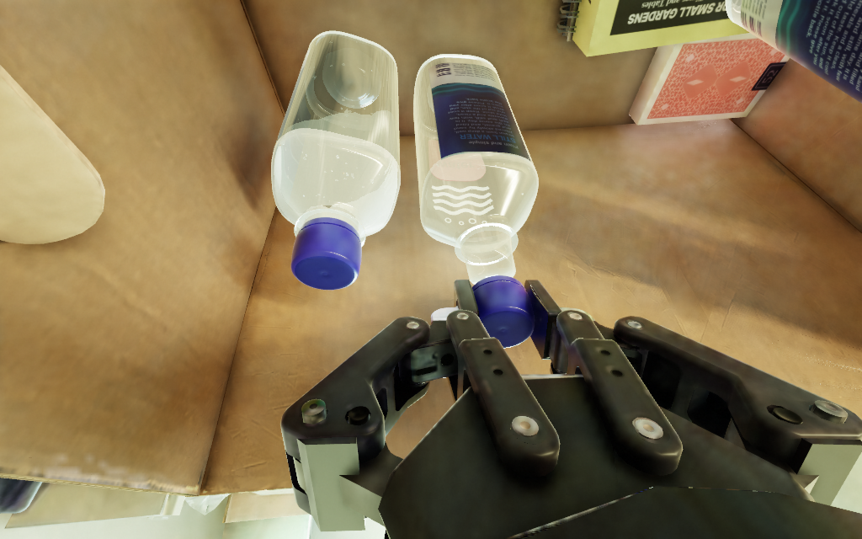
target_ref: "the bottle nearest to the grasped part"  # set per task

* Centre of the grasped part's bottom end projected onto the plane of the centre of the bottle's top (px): [493, 281]
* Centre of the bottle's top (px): [492, 274]
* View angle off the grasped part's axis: 45 deg
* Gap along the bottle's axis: 8.7 mm
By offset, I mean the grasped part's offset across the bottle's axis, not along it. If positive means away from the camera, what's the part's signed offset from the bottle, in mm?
+6.2 mm
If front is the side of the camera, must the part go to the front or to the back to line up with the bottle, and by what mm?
To the front, 6.2 mm.
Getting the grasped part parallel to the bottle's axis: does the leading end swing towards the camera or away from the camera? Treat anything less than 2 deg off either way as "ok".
Towards
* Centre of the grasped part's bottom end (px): [496, 296]
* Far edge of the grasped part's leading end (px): [500, 315]
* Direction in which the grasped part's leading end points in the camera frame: [0.00, -0.64, 0.77]
